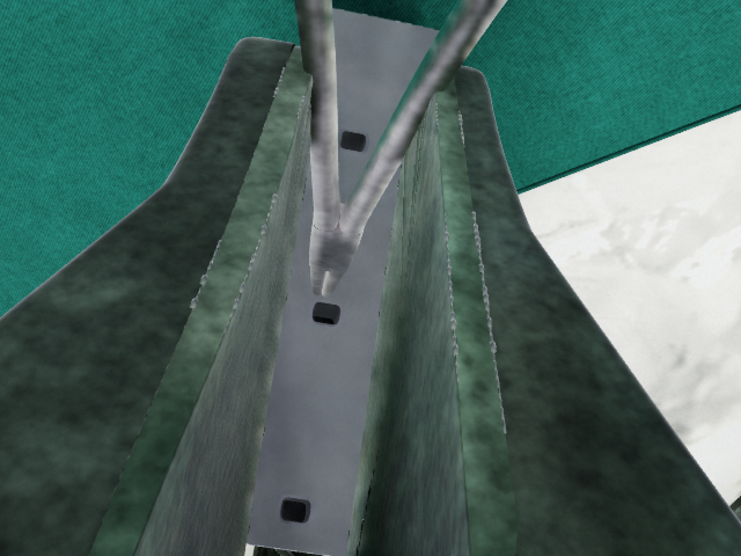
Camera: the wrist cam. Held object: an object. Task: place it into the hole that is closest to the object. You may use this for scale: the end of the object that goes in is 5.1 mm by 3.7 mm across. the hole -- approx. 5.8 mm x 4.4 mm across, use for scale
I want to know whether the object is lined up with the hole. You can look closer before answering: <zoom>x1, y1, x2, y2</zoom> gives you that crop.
<zoom>240, 240, 380, 380</zoom>
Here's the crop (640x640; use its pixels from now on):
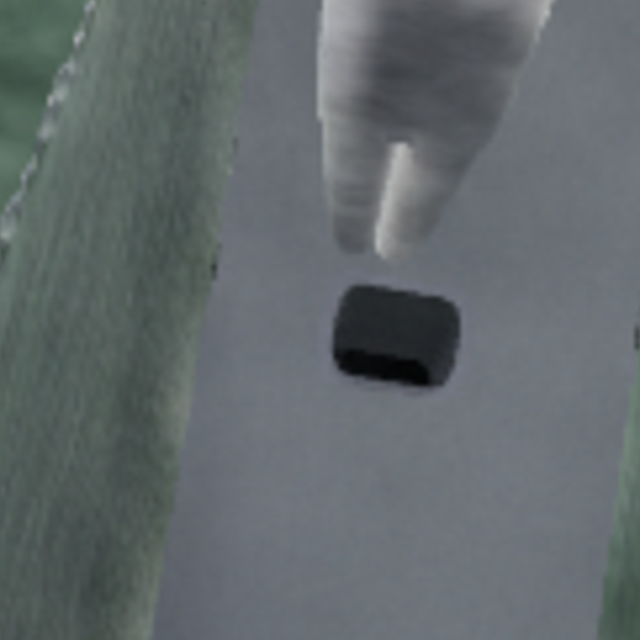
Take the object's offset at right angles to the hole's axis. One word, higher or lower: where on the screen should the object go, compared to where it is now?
higher
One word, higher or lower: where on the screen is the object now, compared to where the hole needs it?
lower
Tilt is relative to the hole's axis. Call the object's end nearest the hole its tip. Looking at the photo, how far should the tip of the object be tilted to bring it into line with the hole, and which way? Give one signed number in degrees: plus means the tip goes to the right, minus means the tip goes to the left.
-2°
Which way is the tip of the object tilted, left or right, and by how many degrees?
Right, 2 degrees
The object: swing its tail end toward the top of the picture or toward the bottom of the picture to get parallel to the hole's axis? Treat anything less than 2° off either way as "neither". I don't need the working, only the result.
neither
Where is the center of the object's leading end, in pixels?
(374,236)
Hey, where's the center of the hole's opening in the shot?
(396,336)
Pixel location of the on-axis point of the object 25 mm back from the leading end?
(426,36)
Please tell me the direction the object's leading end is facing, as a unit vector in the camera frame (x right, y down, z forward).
[-0.12, 0.28, 0.95]
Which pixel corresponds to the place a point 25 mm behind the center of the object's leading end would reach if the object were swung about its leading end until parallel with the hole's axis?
(447,33)
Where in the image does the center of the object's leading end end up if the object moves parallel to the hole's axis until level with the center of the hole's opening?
(317,396)
